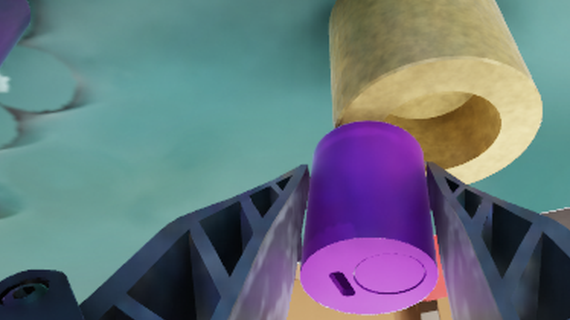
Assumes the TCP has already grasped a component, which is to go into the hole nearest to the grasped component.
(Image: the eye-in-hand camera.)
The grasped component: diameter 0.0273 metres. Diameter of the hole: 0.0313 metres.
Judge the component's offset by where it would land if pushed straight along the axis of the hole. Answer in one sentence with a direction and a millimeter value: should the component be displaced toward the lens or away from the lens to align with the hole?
It should be displaced 1.6 mm toward the lens.
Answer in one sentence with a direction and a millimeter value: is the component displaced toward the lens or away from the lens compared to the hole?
It is displaced 1.6 mm away from the lens.
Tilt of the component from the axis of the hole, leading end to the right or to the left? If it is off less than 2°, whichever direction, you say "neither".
Right
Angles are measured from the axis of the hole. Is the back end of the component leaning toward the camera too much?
Yes
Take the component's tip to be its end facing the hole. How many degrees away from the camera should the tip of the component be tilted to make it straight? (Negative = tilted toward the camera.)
-7°
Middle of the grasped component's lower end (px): [368, 160]
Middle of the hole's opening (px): [439, 134]
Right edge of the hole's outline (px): [501, 123]
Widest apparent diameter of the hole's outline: 127 px
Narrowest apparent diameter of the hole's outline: 77 px
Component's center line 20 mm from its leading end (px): [368, 233]
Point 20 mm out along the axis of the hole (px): [457, 208]
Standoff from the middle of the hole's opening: 2.8 mm
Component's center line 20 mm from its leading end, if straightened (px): [376, 238]
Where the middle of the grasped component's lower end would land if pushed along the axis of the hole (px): [367, 150]
